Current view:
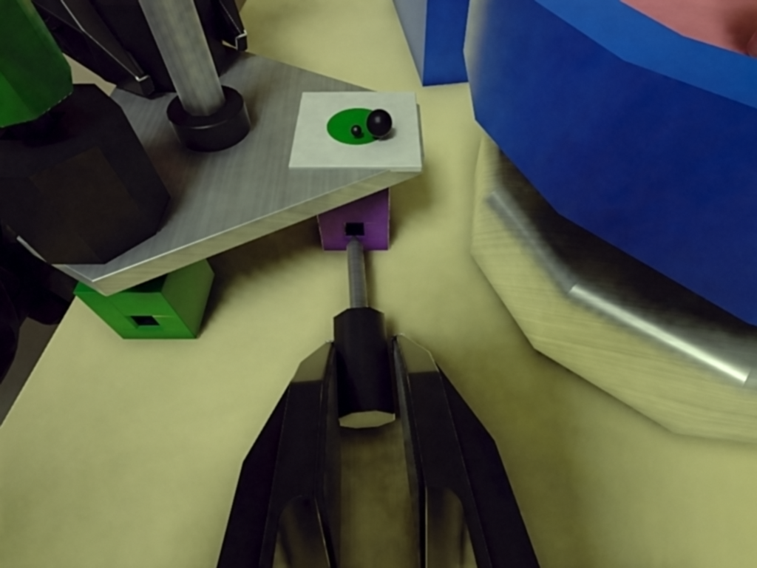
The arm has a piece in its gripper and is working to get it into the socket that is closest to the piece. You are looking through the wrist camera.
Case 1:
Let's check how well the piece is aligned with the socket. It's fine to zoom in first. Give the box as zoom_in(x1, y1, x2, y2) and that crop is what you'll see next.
zoom_in(290, 200, 410, 320)
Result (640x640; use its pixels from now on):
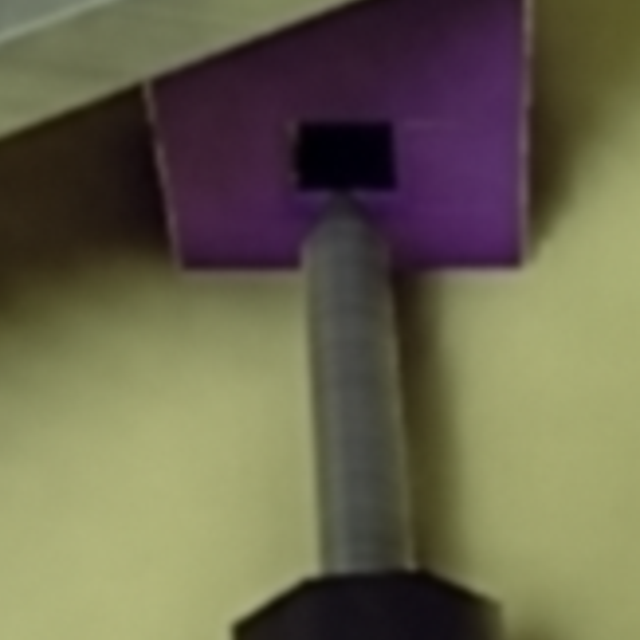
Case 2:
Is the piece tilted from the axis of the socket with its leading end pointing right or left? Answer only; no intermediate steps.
left
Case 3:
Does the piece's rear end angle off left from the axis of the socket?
no
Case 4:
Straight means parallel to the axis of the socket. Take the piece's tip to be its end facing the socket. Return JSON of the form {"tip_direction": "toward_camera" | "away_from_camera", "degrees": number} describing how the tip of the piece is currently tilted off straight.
{"tip_direction": "toward_camera", "degrees": 2}
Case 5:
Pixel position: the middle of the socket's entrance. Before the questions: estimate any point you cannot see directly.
x=342, y=164
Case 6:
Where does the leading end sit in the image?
x=341, y=198
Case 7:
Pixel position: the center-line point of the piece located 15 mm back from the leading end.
x=354, y=408
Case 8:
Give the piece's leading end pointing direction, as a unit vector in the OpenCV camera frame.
[-0.08, -0.84, 0.54]
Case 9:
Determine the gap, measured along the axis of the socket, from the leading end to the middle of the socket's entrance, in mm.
3
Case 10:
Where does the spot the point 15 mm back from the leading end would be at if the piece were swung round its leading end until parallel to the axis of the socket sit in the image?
x=330, y=402
